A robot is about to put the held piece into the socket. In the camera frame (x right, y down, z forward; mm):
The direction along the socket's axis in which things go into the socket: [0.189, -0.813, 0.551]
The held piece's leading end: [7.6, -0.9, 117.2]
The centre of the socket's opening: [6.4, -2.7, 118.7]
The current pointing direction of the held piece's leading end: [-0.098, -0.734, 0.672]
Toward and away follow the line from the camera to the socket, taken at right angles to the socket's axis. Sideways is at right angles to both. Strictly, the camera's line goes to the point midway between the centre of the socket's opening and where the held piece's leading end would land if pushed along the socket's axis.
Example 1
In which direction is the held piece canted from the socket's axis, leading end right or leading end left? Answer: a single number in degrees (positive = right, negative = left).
-16

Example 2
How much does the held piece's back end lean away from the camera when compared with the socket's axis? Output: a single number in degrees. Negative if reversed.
-10

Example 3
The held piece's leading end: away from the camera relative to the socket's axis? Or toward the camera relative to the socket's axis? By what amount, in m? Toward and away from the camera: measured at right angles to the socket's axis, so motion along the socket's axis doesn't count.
Toward, 0.0003 m
